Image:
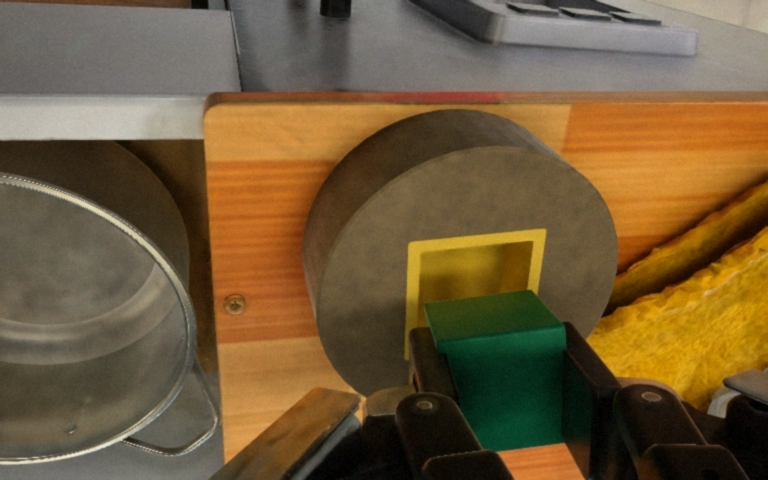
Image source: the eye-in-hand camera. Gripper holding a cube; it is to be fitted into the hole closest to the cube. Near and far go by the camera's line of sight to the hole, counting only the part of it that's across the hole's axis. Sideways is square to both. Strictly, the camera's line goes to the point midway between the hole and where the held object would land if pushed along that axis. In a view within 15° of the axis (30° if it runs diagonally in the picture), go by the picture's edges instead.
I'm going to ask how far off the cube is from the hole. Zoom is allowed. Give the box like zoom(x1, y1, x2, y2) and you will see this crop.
zoom(250, 140, 590, 480)
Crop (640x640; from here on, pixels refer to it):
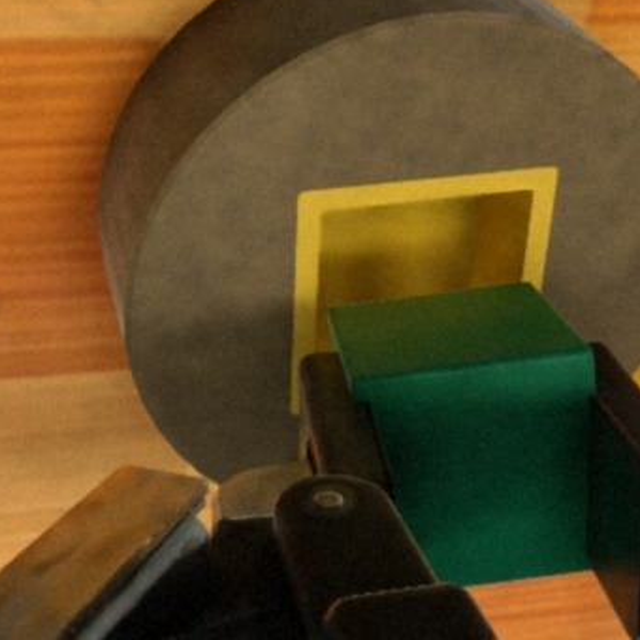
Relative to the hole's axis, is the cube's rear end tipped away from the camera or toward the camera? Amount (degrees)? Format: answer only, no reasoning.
Toward, 19°
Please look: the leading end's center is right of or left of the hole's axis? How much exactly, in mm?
Left, 5.0 mm
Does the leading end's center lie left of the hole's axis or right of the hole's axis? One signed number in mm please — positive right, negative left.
-5.0
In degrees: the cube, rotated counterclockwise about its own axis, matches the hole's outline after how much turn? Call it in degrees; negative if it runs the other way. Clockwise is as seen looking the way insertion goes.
-5
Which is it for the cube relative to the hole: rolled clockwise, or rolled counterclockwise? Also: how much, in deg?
Counterclockwise, 5°
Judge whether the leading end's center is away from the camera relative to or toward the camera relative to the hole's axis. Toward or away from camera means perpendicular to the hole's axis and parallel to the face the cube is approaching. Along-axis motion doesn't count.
Away
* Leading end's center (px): [437, 389]
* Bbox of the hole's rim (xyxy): [312, 188, 534, 394]
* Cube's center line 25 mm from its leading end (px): [475, 463]
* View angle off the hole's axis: 39°
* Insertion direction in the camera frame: [-0.22, -0.47, 0.85]
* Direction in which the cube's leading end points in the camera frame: [-0.04, -0.21, 0.98]
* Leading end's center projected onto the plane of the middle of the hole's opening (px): [414, 349]
